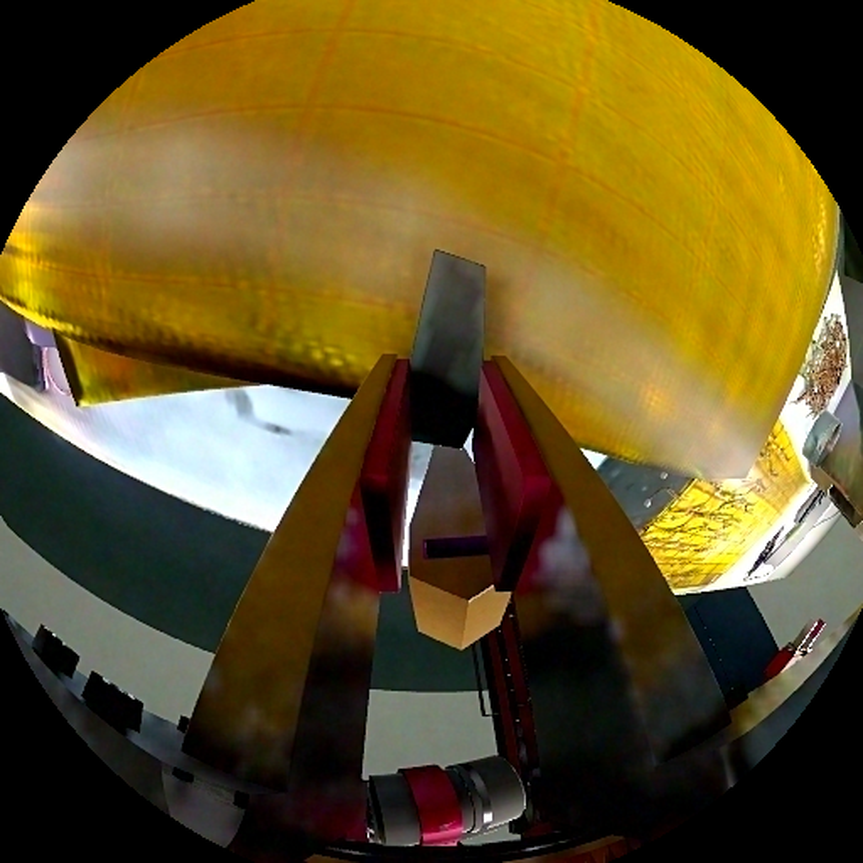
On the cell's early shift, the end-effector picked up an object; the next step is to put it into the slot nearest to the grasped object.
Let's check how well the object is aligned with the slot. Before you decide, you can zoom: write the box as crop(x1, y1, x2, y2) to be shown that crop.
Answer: crop(270, 240, 690, 660)
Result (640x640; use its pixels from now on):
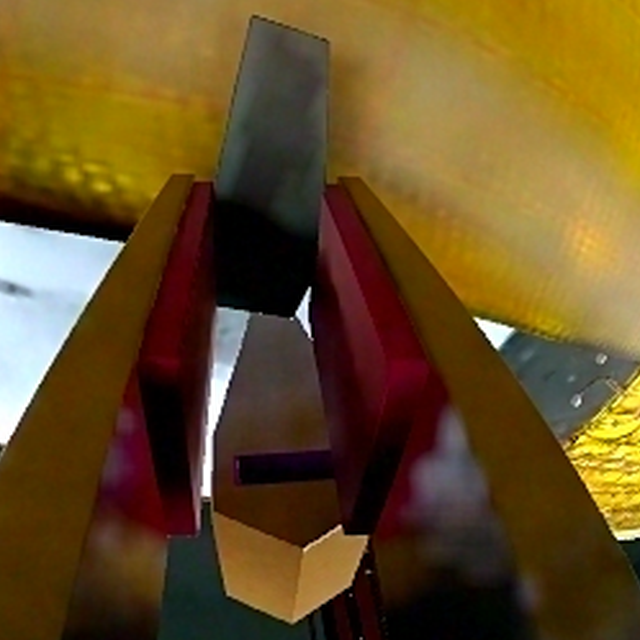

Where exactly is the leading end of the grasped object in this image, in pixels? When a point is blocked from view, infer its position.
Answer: (263, 314)

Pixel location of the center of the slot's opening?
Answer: (292, 467)

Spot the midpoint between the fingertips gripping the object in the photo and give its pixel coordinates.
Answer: (264, 252)

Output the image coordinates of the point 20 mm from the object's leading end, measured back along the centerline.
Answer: (272, 190)

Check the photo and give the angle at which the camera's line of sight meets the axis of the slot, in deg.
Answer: 35.4

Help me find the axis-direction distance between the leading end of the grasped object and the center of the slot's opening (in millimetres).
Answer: 28.7

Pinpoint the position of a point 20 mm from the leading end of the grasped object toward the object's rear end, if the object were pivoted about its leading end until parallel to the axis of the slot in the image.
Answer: (261, 194)

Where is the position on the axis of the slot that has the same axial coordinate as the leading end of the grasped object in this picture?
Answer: (299, 349)

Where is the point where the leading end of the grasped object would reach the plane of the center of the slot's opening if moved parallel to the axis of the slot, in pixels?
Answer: (265, 432)

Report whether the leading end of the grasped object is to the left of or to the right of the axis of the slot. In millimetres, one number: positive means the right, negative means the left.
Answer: -5.4

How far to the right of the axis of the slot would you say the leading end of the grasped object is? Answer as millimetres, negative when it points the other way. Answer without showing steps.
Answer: -5.4

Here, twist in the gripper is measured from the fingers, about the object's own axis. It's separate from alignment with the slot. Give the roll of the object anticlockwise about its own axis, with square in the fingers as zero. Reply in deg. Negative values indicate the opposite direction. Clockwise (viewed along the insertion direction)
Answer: 1.1

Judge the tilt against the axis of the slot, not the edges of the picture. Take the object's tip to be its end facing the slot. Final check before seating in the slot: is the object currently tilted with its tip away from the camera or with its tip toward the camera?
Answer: It is tilted with its tip 4.5° toward the camera.

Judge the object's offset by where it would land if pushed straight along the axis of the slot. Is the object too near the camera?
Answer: No
